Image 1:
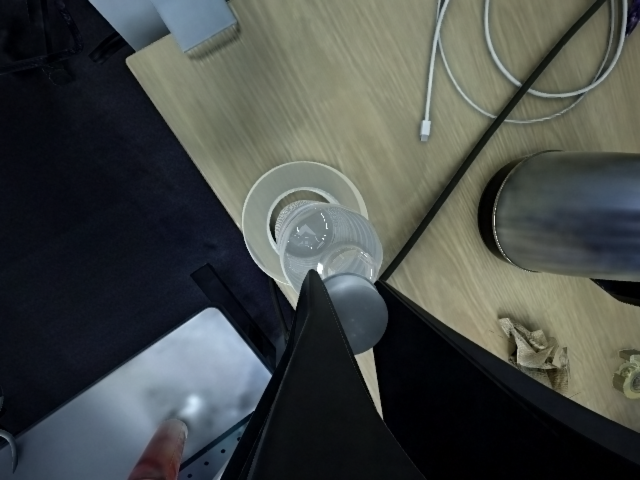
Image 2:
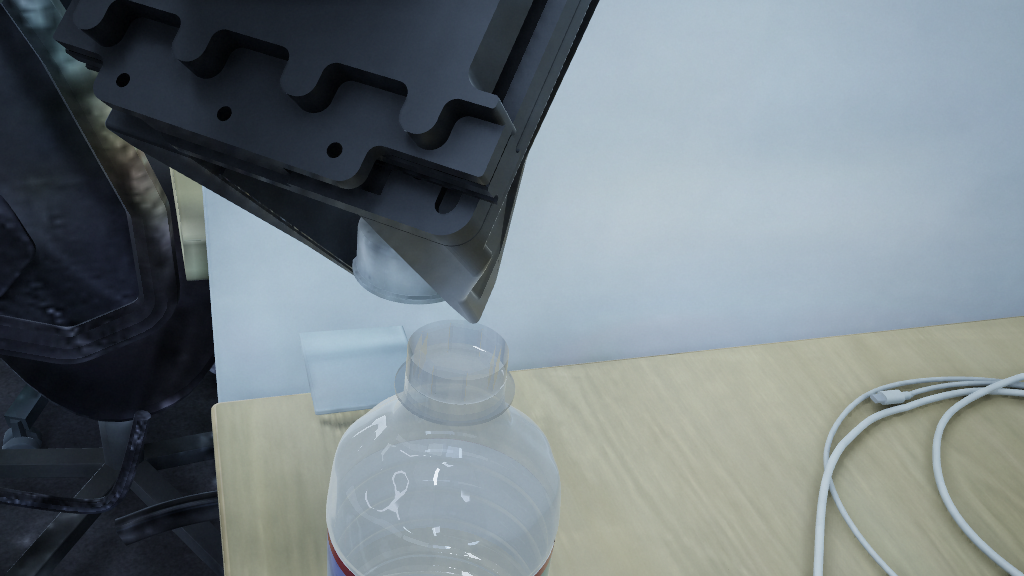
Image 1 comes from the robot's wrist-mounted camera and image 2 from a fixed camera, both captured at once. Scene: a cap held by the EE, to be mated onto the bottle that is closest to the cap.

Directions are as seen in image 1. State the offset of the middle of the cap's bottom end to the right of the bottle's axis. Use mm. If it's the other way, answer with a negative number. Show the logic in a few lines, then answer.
Leading end at (343, 307), bottle at (353, 276)
Gap along the axis ≈ 23.1 mm
Pushed straight on, it lands at (331, 288)
Its miss has a component of 22.7 px left
Scale that way ≈ 2.1 px/mm
Offset = 22.7 / 2.1 = 10.8 mm
Answer: -10.8

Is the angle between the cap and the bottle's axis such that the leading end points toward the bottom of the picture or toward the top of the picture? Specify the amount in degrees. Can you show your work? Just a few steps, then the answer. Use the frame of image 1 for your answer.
Leading end at (343, 307)
10 mm back along its center line: (351, 319)
If it were straight, that would be at (351, 318)
The difference has a component of 0.9 px toward the bottom of the picture
At about 2.7 px/mm, that's 0.9 / 2.7 = 0.3 mm
Its tail end leans asin(0.3 / 10) = 2° that way, so its leading end points toward the top of the picture
Answer: Up, 2°

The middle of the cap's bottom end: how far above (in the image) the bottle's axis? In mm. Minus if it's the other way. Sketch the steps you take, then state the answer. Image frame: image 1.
Leading end at (343, 307), bottle at (353, 276)
Gap along the axis ≈ 23.1 mm
Pushed straight on, it lands at (331, 288)
Its miss has a component of 10.1 px toward the bottom of the picture
Scale that way ≈ 2.08 px/mm
Offset = 10.1 / 2.08 = 4.9 mm
Answer: -4.9
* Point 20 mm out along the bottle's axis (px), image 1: (368, 291)
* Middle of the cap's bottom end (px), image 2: (415, 268)
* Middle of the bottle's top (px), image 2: (458, 347)
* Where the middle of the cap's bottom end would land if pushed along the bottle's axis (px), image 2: (410, 348)
